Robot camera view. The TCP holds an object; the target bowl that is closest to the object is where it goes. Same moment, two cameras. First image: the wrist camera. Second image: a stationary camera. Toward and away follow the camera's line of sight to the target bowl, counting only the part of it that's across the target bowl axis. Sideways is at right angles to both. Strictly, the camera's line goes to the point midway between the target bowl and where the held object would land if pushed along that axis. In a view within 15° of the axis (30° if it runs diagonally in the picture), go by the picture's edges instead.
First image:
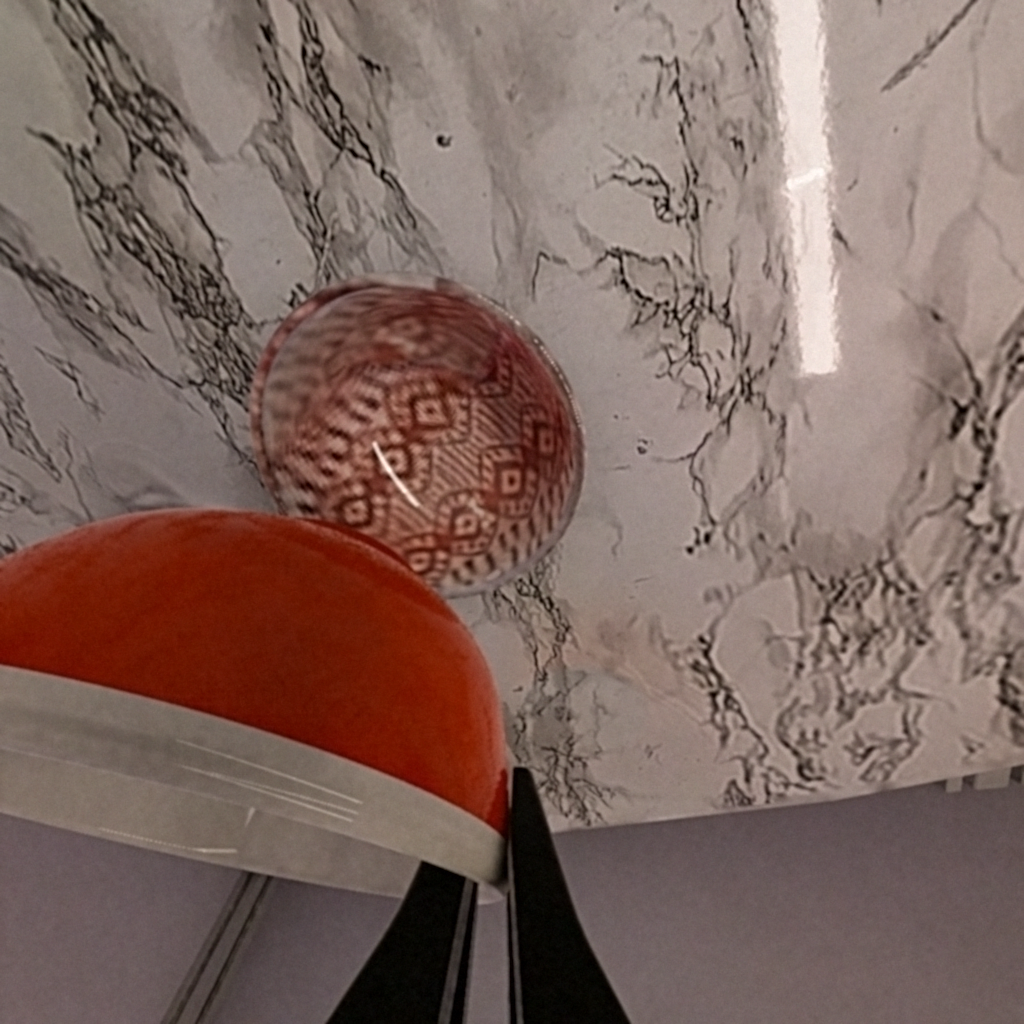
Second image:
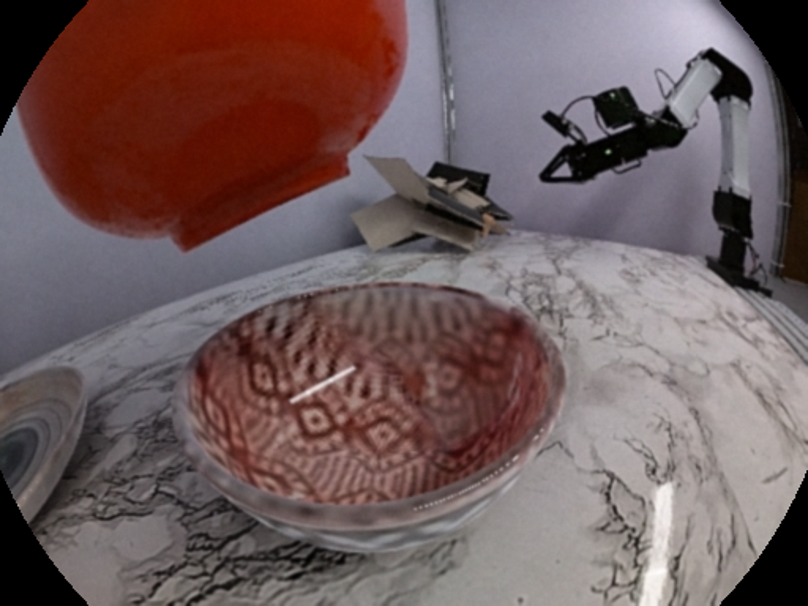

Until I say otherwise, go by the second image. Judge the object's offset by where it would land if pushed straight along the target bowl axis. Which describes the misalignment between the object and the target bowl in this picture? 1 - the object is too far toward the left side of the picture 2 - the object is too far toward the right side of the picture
1
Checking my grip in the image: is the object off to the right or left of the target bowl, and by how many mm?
Left, 23.5 mm
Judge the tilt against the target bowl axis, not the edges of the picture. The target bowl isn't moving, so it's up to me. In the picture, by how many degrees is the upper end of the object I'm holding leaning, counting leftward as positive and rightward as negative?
16°
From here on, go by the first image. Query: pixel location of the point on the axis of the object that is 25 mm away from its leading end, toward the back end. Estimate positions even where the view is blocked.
x=295, y=662
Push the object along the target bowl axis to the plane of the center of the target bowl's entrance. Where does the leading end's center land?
x=387, y=517
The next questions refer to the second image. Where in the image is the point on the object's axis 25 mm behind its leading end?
x=235, y=135
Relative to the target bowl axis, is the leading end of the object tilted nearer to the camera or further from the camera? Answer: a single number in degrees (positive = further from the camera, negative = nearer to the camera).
1
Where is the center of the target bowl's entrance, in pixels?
x=361, y=338
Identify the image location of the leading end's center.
x=265, y=211
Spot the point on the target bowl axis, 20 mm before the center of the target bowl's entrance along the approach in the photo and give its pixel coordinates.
x=354, y=275
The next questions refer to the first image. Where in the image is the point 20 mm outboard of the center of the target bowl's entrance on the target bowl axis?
x=396, y=488
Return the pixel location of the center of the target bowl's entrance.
x=415, y=466
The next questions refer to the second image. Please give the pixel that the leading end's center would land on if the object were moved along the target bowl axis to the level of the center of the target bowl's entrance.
x=287, y=340
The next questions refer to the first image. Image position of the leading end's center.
x=339, y=582
